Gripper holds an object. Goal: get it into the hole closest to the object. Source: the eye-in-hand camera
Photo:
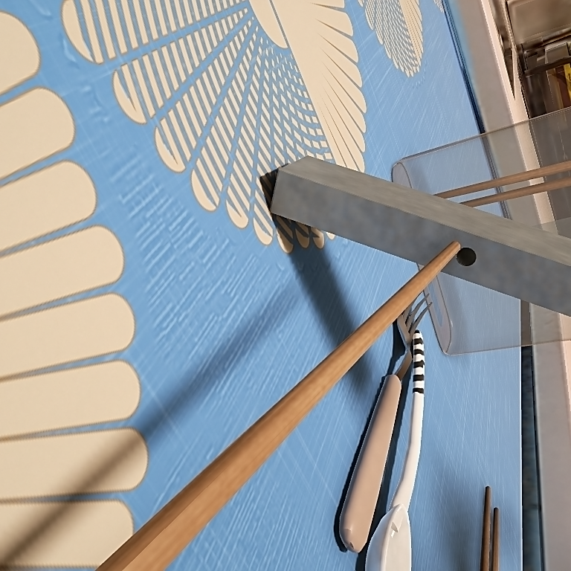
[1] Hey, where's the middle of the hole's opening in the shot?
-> [466, 256]
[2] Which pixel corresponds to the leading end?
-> [456, 245]
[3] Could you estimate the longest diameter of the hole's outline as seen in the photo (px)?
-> 20
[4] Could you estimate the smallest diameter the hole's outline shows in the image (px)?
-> 18
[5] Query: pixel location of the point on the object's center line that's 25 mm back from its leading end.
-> [429, 271]
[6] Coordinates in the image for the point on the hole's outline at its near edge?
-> [469, 248]
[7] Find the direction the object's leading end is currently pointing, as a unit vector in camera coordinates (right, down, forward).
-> [0.54, -0.38, 0.76]
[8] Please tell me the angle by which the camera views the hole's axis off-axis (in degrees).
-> 19
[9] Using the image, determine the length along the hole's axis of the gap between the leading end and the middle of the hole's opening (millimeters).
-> 4
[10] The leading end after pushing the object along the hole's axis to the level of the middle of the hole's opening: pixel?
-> [457, 241]
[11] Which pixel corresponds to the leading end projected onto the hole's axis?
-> [464, 260]
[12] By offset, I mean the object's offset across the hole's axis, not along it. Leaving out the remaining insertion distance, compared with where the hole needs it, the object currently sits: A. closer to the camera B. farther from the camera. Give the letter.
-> A
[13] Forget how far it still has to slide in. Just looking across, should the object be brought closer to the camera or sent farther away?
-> farther away
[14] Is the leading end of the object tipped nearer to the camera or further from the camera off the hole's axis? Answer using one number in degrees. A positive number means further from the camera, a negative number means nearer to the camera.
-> -7
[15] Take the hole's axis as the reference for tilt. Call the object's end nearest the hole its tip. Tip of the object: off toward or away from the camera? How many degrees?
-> Toward, 7°
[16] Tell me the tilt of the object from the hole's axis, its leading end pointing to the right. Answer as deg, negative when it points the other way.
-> 9
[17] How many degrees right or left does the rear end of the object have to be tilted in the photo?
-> 9° right.
